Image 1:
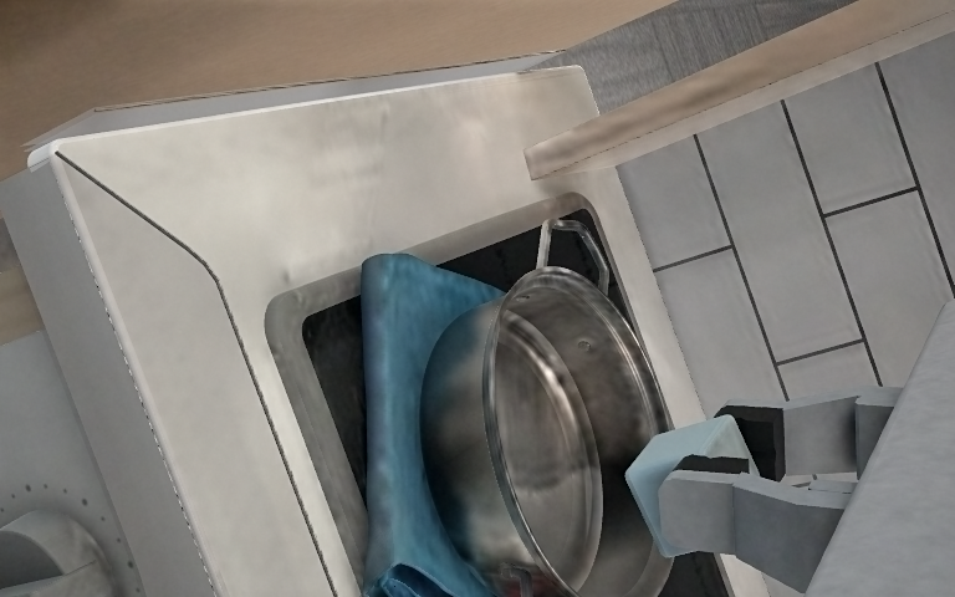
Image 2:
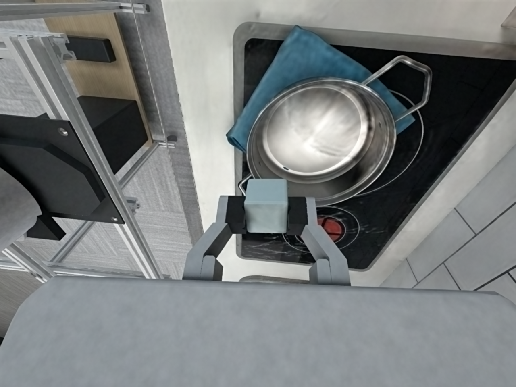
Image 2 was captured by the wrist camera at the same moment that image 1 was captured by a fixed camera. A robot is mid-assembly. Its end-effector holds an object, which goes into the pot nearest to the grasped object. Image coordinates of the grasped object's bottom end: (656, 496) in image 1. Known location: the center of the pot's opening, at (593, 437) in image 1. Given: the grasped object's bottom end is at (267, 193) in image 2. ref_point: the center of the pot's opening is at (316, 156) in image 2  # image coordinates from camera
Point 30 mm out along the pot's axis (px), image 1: (687, 413)
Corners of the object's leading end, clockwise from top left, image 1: (652, 434), (690, 517), (661, 561), (620, 474)
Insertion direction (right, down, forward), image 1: [-0.80, 0.27, 0.53]
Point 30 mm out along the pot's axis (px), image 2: (322, 183)
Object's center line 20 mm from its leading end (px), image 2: (266, 215)
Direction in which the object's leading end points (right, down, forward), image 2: [0.07, -0.64, 0.77]
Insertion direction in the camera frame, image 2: [0.08, -0.67, 0.74]
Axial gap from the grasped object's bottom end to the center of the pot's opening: 29.4 mm
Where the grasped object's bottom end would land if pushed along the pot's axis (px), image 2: (269, 166)
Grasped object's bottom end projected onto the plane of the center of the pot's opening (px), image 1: (559, 517)

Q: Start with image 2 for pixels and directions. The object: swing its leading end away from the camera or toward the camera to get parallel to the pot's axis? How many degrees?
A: Toward, 2°

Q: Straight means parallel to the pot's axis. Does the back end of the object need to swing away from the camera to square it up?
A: Yes

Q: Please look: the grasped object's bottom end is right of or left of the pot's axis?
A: Left

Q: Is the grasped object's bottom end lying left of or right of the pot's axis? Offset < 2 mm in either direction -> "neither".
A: Left

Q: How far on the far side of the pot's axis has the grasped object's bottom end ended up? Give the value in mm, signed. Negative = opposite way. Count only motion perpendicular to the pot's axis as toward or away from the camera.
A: 5.1

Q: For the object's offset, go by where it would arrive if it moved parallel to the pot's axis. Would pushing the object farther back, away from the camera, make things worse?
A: Yes
